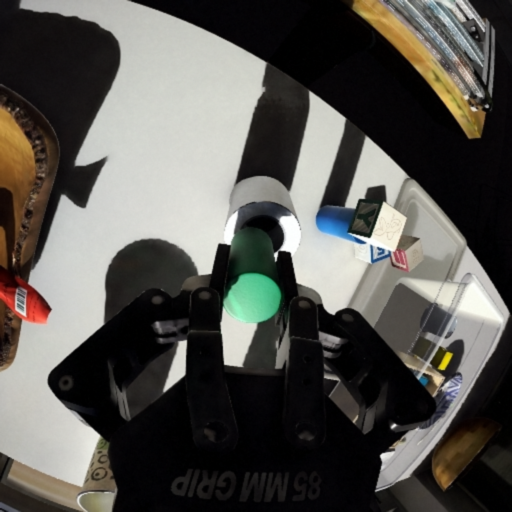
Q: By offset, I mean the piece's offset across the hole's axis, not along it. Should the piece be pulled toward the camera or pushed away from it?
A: pulled
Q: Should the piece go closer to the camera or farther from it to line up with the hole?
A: Closer
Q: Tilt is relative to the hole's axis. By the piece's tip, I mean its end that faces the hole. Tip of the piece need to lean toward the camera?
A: Yes
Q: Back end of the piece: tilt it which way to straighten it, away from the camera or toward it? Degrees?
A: Away from the camera, 8.8°
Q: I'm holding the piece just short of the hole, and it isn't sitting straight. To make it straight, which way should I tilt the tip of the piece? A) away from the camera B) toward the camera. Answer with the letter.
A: B
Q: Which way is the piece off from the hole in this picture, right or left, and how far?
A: Left, 7.7 mm
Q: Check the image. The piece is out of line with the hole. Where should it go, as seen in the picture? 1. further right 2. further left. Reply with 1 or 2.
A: 1
